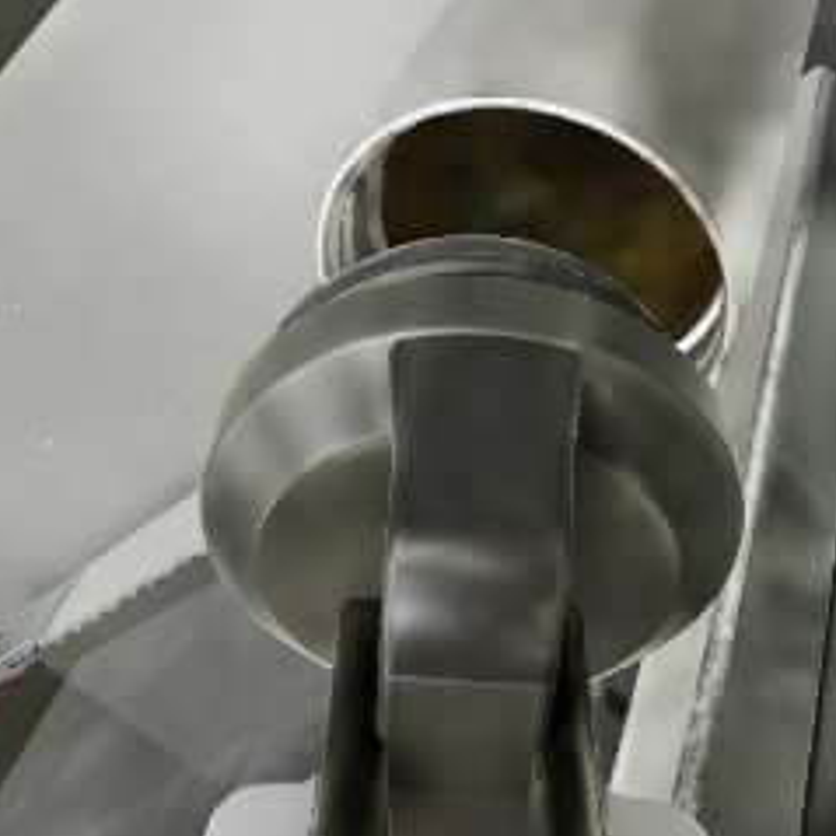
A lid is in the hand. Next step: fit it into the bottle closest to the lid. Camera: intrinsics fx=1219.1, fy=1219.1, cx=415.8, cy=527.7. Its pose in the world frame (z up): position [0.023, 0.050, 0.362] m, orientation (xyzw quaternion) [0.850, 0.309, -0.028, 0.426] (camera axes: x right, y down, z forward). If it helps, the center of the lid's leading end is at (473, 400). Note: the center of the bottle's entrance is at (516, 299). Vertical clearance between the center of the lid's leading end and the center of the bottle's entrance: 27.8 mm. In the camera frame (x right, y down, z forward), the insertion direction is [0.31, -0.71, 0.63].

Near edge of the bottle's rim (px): (592, 126)
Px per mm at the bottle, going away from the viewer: 4.7
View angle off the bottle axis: 39 degrees
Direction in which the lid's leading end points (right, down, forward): [0.06, -0.74, 0.67]
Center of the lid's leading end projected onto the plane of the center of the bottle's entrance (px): (519, 295)
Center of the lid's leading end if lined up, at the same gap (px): (470, 404)
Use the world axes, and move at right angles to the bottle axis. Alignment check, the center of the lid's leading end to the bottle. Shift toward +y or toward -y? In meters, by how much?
0.001 m -y
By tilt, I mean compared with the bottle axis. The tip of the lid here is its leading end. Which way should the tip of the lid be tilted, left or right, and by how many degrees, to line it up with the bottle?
Right, 14 degrees
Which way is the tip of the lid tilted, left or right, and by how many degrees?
Left, 14 degrees
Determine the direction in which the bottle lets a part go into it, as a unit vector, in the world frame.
[0.00, 0.00, -1.00]
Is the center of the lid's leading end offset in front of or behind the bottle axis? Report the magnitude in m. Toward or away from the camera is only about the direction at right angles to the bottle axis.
0.001 m in front
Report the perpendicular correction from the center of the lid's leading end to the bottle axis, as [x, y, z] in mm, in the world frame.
[0.1, -1.1, 0.0]
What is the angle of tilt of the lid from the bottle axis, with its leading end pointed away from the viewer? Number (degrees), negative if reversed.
4
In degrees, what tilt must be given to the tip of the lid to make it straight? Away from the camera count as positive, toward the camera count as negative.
-4°
